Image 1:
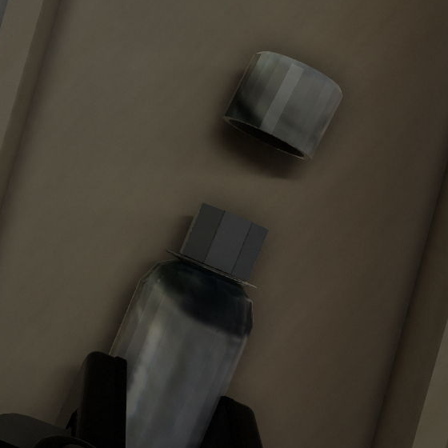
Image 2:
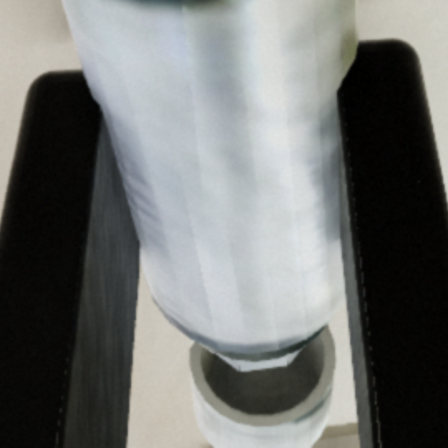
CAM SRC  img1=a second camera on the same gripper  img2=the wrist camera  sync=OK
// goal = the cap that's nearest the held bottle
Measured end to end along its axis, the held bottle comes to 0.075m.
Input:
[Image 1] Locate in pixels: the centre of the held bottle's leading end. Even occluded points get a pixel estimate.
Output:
x=233, y=216

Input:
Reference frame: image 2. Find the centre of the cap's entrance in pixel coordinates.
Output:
x=262, y=354

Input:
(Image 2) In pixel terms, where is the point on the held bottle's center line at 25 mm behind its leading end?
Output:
x=239, y=197

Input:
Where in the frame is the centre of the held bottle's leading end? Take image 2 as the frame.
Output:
x=257, y=313

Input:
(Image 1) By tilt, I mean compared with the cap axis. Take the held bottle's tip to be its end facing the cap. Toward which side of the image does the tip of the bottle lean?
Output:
Left

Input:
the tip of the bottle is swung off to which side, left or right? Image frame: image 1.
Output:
left

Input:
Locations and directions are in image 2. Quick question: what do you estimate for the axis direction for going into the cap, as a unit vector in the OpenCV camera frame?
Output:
[-0.01, 0.67, 0.75]

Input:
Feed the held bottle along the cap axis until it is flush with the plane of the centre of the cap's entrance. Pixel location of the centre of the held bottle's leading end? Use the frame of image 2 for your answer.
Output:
x=257, y=372

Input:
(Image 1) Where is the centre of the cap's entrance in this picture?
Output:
x=266, y=138

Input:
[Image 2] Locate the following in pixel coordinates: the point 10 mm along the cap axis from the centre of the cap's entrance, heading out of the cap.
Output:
x=262, y=316

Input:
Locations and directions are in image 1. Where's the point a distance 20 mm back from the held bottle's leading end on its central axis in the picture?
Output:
x=190, y=319

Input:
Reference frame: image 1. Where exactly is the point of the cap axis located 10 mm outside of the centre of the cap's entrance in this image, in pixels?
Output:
x=241, y=188

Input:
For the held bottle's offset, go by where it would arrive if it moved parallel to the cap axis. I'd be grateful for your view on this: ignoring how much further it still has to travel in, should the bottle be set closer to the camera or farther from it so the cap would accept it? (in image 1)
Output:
farther

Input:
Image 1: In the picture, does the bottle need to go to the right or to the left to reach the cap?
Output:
It needs to go to the left.

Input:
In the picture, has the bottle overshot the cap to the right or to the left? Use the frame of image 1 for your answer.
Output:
It has overshot to the right.

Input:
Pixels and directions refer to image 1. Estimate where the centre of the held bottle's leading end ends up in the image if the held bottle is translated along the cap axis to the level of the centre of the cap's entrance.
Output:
x=272, y=139

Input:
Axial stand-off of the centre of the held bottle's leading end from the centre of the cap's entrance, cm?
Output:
1.52 cm
